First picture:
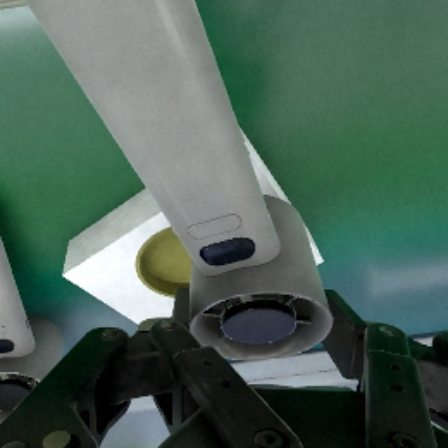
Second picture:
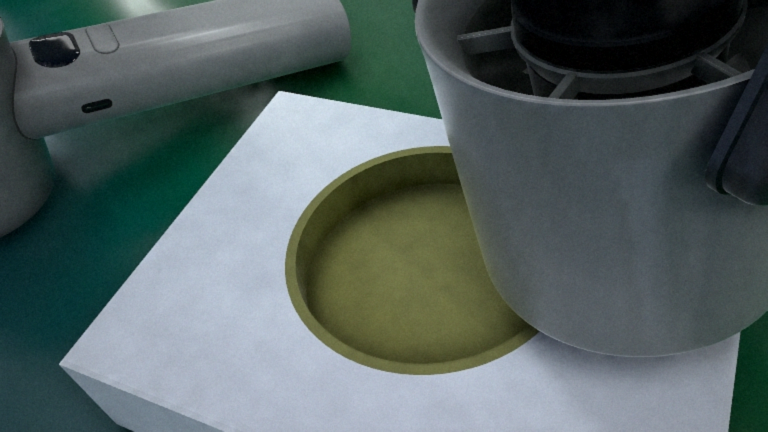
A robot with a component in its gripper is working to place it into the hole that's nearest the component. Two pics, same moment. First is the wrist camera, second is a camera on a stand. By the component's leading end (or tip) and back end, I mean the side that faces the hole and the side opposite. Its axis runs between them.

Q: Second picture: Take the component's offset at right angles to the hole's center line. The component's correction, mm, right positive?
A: -39.6 mm
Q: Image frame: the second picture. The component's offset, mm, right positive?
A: 39.6 mm
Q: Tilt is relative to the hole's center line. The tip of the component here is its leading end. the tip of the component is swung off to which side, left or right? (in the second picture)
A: right
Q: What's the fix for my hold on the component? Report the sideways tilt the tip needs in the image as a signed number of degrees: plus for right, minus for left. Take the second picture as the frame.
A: -8°
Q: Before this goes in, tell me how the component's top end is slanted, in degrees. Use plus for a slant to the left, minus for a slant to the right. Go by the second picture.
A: +8°
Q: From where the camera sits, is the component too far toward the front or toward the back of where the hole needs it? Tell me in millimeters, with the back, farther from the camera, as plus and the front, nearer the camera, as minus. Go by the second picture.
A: -3.3 mm
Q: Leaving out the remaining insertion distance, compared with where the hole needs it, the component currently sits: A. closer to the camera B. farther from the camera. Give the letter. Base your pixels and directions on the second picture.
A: A
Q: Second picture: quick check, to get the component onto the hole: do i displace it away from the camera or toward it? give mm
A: away from the camera, 3.3 mm
